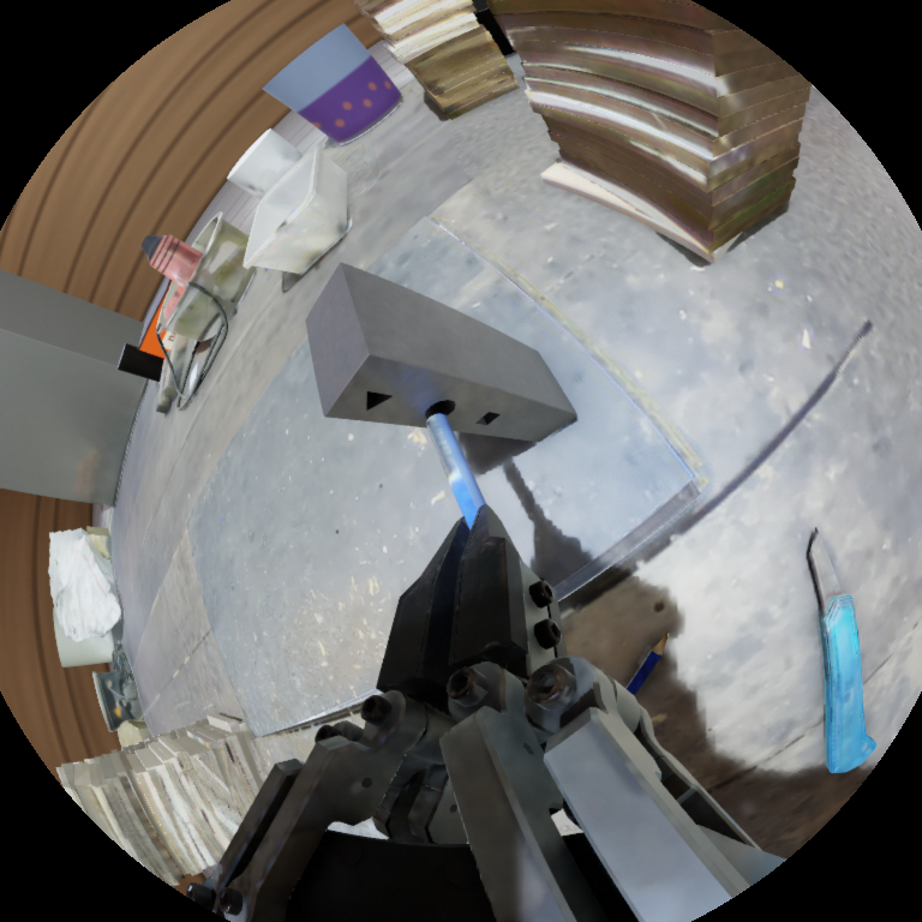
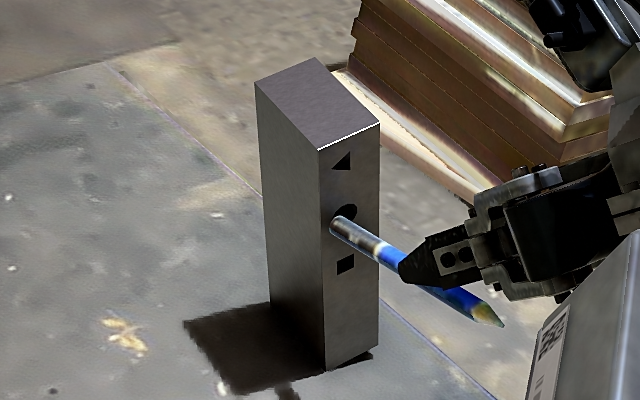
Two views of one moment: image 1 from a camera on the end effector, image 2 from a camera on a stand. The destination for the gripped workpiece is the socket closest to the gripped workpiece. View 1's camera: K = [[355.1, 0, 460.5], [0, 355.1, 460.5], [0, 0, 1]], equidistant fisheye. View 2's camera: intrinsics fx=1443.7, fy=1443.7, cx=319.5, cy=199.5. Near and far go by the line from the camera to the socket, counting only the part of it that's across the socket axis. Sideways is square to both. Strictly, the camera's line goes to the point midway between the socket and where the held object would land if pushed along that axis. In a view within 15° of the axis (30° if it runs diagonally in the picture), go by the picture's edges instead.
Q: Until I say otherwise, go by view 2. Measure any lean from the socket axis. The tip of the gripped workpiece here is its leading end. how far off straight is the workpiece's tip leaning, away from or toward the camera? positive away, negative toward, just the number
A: +5°
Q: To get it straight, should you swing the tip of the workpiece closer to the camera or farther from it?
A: closer
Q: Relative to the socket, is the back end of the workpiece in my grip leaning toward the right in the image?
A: Yes
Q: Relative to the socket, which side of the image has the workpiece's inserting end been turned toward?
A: Left
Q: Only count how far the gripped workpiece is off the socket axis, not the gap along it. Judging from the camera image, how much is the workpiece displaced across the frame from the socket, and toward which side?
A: 4.7 mm toward the left
